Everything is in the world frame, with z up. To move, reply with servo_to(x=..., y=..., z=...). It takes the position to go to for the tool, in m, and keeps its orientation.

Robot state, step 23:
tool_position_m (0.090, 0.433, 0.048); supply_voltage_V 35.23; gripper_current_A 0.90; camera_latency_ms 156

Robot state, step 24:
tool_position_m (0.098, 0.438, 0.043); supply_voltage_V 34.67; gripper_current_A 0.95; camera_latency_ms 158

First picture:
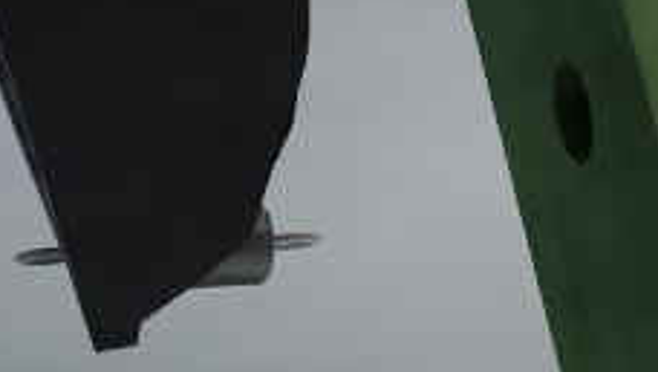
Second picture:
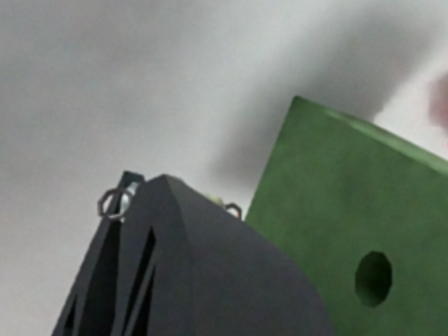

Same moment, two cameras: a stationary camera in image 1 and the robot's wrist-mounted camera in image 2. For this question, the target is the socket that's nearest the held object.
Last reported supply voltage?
34.67 V

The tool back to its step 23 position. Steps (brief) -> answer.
Now at (0.098, 0.438, 0.043)
Move by (-0.008, -0.005, 0.005)
x: 0.098 - 0.008 = 0.090
y: 0.438 - 0.005 = 0.433
z: 0.043 + 0.005 = 0.048
Answer: servo_to(x=0.090, y=0.433, z=0.048)
